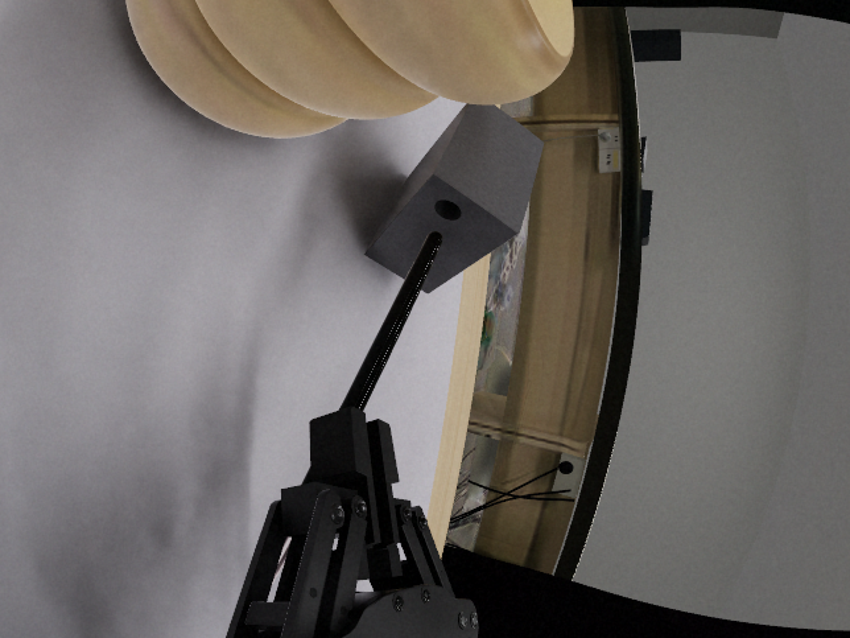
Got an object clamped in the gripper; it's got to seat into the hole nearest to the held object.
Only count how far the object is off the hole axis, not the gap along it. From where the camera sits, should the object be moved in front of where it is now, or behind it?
in front
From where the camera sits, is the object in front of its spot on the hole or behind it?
behind
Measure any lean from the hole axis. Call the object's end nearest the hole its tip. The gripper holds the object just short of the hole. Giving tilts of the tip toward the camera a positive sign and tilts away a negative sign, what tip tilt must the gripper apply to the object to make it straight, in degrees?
-8°
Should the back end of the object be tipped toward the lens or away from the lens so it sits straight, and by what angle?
Toward the lens, 8°
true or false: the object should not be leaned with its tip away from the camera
false
